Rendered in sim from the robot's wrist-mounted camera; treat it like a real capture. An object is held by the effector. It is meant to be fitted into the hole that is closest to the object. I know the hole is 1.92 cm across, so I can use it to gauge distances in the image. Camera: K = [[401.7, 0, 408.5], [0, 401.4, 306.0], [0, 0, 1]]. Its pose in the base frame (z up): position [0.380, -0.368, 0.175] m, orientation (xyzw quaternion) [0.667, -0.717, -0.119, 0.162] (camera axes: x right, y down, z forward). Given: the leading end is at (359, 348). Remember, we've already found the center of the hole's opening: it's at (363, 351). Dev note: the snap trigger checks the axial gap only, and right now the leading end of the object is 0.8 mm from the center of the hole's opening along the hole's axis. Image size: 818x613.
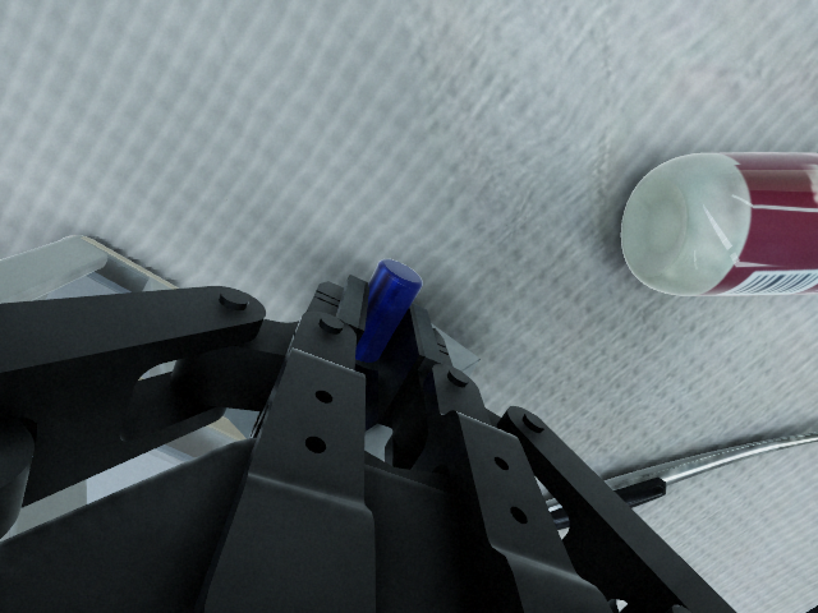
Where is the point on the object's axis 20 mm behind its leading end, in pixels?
(387, 298)
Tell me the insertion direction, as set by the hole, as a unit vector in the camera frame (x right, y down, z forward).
[-0.46, 0.83, 0.31]
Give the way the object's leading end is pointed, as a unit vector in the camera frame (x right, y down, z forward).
[-0.47, 0.80, 0.38]
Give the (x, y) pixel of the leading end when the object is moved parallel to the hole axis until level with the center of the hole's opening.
(358, 350)
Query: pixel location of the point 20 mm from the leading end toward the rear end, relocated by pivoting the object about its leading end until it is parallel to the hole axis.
(387, 296)
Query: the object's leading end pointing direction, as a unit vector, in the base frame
[-0.86, 0.51, -0.08]
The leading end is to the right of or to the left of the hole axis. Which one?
left
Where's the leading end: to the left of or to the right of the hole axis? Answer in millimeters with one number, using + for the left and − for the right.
2
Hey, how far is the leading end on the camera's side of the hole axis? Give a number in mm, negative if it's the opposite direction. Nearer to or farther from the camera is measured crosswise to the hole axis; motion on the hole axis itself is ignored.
1
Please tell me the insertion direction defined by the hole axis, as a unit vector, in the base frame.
[-0.86, 0.51, 0.00]
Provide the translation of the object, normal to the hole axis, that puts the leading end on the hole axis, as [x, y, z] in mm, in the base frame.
[-0.8, -1.4, -0.4]
